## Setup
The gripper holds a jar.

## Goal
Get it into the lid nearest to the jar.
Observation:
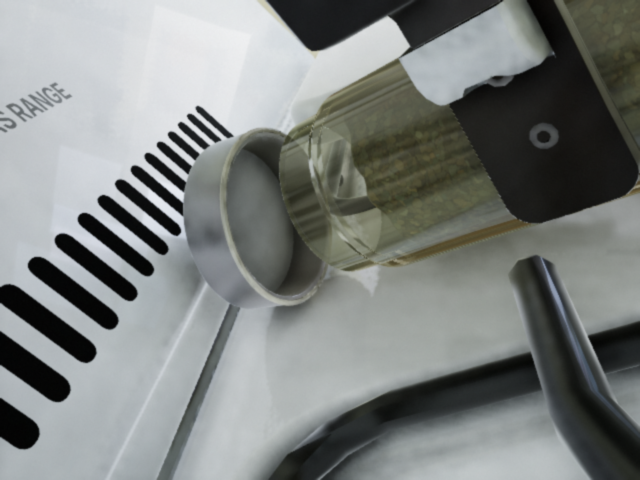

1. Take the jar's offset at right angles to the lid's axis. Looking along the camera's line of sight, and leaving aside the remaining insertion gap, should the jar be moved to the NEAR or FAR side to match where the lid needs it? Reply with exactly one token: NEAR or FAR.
NEAR

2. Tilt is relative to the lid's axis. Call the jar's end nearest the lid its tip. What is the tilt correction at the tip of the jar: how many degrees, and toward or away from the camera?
6° toward the camera

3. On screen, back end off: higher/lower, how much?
Higher, 8°

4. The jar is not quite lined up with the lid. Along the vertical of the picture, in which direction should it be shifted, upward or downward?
Downward

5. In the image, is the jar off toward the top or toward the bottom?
Top
